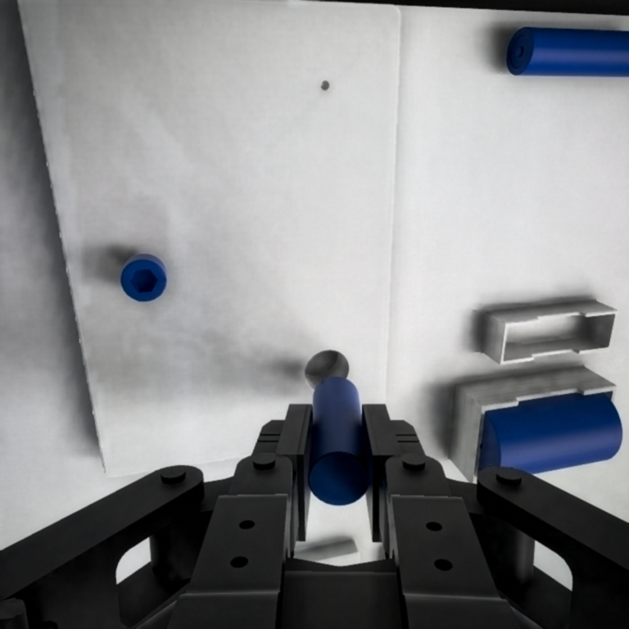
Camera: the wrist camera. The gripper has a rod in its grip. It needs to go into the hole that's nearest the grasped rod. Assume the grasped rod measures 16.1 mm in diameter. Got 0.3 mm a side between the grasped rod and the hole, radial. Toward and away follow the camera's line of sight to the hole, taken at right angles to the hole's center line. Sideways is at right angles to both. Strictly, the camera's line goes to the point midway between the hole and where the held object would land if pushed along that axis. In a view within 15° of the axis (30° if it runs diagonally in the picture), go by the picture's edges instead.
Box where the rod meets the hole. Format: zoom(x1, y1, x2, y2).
zoom(280, 340, 480, 540)
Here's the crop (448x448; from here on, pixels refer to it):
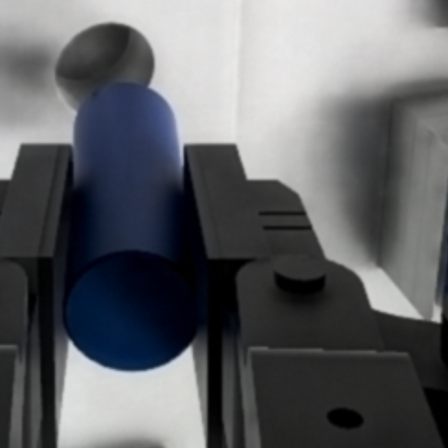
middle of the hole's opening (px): [105, 70]
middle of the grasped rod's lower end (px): [125, 129]
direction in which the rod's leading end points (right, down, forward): [0.03, -0.28, 0.96]
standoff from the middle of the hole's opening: 12 mm
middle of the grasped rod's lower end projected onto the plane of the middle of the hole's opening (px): [104, 94]

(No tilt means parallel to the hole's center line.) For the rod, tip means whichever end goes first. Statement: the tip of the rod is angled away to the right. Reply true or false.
true

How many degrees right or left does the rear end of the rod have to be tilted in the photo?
12° right.

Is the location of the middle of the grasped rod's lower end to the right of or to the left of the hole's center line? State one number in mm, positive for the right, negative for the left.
-2

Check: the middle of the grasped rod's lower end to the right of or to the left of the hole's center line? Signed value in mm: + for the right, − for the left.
-2

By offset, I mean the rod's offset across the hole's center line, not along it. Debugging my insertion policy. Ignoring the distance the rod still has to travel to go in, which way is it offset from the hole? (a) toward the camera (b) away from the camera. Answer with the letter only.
b

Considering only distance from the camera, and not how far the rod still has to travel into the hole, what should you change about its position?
Move it closer to the camera

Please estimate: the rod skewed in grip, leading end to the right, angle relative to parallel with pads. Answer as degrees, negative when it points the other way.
-1

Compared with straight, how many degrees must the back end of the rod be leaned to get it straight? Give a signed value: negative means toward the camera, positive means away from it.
+11°

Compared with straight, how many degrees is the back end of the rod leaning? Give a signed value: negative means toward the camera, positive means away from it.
-11°
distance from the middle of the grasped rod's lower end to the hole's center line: 4 mm
